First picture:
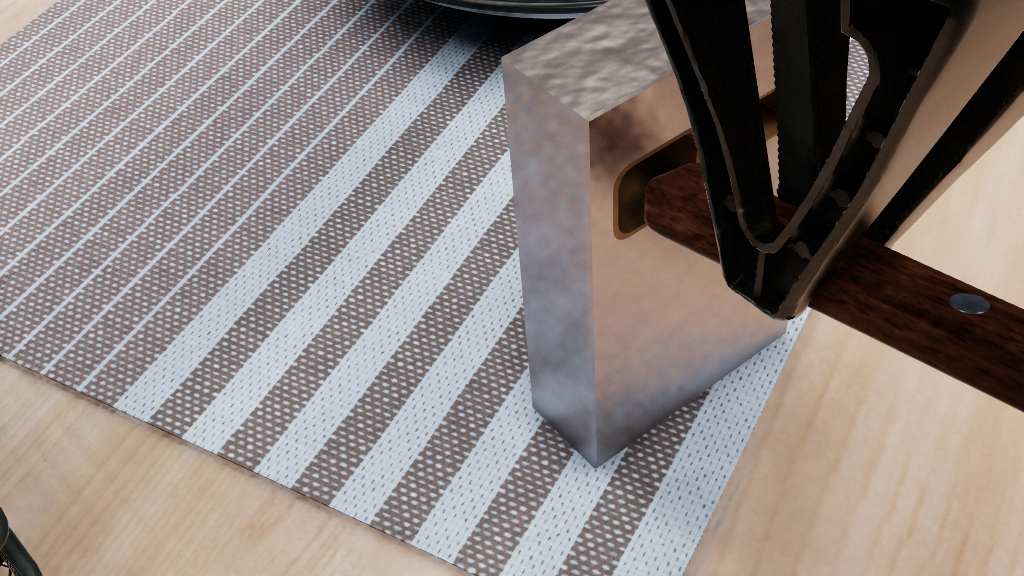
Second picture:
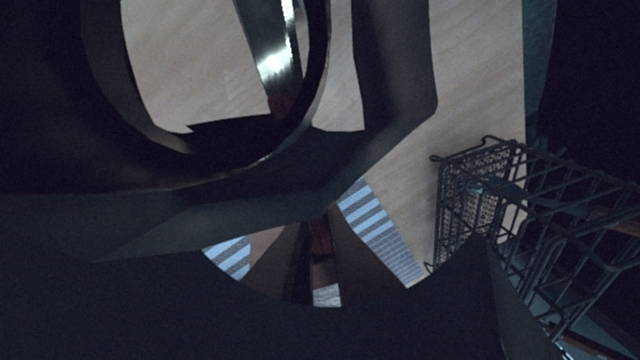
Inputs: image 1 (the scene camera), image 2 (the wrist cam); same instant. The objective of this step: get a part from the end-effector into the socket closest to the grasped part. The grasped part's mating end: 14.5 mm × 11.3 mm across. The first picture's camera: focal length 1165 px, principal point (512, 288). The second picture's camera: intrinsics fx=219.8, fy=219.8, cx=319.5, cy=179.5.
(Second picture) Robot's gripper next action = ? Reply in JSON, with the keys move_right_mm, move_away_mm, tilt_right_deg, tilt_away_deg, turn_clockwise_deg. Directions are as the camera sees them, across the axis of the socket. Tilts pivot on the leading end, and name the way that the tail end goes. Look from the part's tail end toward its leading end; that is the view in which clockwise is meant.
{"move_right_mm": -2.2, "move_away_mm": 2.3, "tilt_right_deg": 1, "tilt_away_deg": 12, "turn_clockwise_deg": -12}

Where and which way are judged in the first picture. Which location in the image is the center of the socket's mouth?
(657, 184)

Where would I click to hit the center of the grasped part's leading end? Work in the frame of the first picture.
(668, 192)

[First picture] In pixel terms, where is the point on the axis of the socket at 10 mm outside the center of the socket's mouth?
(694, 211)

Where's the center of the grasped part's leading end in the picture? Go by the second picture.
(325, 246)

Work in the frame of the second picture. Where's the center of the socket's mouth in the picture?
(322, 249)

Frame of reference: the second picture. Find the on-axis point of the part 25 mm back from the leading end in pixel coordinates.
(319, 225)

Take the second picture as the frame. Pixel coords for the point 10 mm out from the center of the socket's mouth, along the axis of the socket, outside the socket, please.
(320, 239)

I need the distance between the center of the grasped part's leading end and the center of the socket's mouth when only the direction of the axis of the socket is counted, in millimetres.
4.9

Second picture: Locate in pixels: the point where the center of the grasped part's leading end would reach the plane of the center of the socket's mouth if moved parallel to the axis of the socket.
(326, 251)

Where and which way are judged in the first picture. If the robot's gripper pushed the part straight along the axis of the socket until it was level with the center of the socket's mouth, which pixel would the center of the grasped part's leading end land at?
(650, 179)

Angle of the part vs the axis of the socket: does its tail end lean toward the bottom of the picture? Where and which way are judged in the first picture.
No

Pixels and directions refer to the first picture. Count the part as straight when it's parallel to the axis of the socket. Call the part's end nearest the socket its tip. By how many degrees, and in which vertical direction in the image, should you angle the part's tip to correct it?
9° up
